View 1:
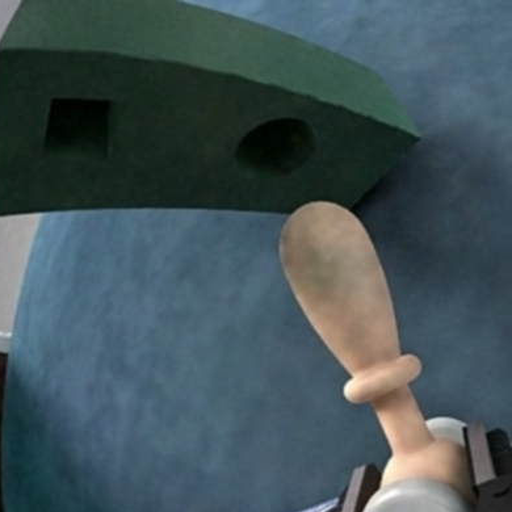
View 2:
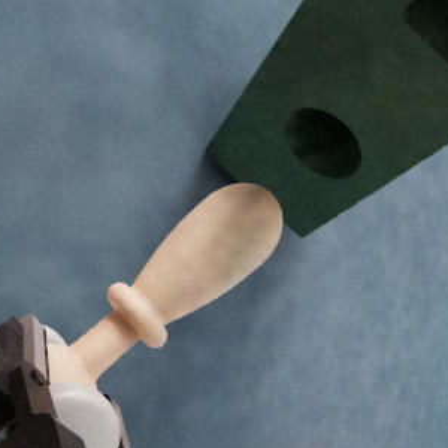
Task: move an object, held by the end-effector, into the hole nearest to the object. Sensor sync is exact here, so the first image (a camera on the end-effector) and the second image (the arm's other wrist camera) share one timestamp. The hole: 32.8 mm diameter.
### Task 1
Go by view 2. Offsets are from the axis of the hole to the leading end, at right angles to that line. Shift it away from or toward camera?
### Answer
Toward
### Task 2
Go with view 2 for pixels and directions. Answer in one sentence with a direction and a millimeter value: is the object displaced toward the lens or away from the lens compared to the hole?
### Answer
It is displaced 4.5 mm away from the lens.
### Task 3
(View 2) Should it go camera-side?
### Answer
Yes.
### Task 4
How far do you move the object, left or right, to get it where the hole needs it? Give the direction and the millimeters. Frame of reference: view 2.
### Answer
1.6 mm right
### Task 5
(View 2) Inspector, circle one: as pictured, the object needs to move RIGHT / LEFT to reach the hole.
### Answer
Right
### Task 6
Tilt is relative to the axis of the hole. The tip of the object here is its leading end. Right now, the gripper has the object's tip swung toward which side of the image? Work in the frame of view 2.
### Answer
Right
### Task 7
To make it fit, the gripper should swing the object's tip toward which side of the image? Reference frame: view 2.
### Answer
Left
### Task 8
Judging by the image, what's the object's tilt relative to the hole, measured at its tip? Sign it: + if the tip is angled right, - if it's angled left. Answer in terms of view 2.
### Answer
9°
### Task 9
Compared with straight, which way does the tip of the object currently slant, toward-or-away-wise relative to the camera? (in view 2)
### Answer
Toward the camera
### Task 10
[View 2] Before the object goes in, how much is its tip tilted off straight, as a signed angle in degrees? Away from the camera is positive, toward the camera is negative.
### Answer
-8°
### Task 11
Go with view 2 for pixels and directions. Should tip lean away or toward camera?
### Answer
away
